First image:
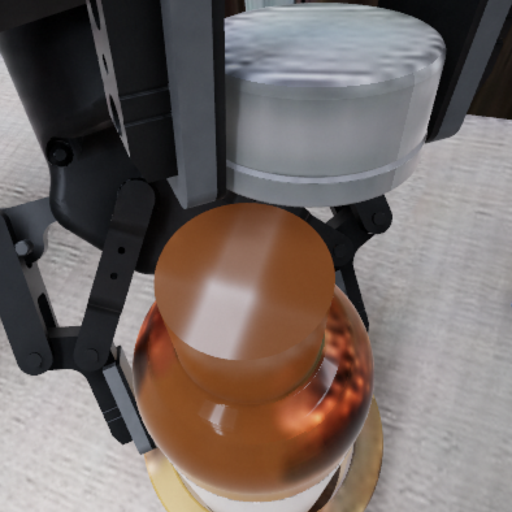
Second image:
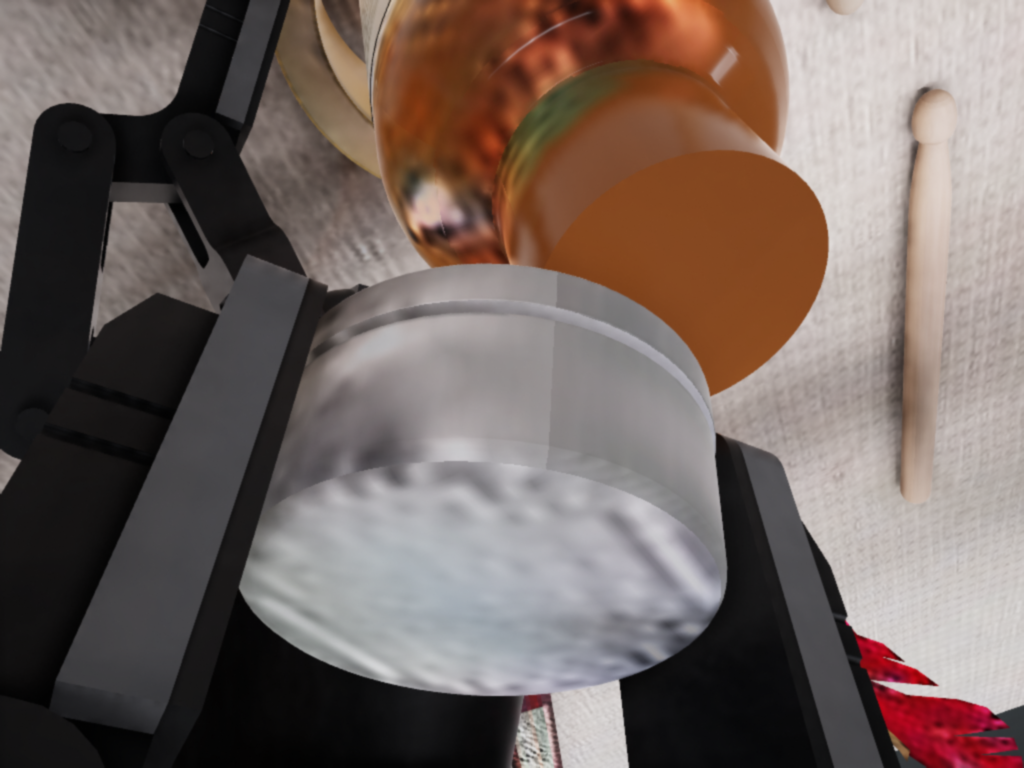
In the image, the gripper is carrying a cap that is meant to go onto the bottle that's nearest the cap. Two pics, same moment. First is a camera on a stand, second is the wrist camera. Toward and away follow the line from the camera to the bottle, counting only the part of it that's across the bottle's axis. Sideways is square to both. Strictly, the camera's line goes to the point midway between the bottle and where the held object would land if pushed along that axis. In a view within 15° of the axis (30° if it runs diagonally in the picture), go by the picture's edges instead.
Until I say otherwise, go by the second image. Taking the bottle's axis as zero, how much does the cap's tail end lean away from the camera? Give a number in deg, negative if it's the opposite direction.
1

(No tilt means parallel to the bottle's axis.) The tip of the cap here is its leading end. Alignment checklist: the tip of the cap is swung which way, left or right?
right

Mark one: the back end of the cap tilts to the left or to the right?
left

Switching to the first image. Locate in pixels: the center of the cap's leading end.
(303, 143)

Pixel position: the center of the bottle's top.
(241, 273)

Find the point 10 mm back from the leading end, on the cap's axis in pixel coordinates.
(307, 91)

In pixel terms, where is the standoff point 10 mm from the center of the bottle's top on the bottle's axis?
(237, 244)

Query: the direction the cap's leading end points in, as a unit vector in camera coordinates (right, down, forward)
[0.06, 0.74, 0.67]

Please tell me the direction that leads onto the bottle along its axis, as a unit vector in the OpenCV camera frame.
[0.14, 0.54, 0.83]

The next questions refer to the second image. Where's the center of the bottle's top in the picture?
(683, 297)

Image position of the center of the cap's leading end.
(495, 426)

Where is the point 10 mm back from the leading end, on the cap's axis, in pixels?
(490, 514)

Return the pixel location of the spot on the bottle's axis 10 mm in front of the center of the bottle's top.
(719, 352)

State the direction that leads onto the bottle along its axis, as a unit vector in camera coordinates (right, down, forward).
[-0.21, -0.64, 0.74]

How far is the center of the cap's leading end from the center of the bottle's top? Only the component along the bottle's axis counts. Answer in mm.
12.4 mm

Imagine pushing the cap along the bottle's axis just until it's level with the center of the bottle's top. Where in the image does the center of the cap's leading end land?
(473, 349)

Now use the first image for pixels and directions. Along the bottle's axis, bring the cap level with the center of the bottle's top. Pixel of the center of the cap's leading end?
(300, 186)

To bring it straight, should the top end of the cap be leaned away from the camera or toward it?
Lean it 15 degrees toward the camera.

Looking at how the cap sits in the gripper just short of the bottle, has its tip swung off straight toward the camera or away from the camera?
Its tip has swung 15° toward the camera.

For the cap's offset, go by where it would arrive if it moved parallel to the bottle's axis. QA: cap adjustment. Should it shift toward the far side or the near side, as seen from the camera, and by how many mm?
Near side, 20.7 mm

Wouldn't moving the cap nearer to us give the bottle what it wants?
Yes
